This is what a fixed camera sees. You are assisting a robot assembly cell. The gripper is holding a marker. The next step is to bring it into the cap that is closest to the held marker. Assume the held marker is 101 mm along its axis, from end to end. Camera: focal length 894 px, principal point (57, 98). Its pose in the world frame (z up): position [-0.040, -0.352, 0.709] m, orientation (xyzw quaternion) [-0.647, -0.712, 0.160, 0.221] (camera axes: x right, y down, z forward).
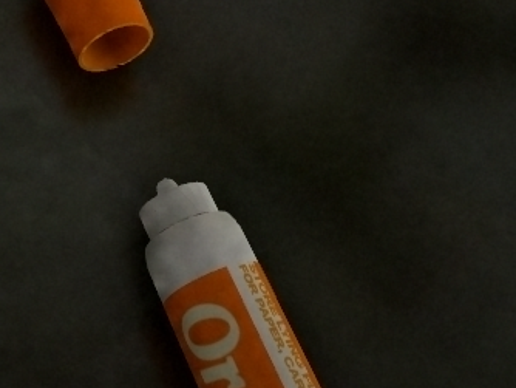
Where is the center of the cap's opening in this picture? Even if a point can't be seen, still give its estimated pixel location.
(115, 47)
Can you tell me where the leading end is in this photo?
(162, 180)
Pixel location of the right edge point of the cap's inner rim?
(149, 32)
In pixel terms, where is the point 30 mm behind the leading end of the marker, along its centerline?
(239, 345)
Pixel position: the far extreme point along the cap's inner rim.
(122, 63)
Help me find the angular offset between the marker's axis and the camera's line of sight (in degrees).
70 degrees
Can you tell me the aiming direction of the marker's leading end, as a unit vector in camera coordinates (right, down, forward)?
[-0.35, -0.82, 0.46]
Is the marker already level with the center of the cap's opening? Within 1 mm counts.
no
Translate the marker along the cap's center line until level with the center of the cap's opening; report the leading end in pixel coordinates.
(103, 53)
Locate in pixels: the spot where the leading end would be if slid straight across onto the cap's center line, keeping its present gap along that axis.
(175, 173)
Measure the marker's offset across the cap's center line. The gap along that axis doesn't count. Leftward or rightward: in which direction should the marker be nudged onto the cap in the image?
Rightward
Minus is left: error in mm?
-2.5 mm
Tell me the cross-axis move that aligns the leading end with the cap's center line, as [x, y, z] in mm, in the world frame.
[-0.9, 2.0, 1.1]
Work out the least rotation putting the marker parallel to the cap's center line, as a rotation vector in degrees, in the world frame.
[0, 0, 0]
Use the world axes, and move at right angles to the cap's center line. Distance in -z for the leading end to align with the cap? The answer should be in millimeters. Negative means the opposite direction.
-1.1
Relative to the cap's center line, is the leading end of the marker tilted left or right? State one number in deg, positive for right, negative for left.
0
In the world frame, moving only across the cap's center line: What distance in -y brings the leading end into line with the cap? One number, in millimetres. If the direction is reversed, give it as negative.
-2.0
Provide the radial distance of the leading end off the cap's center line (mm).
2.5 mm
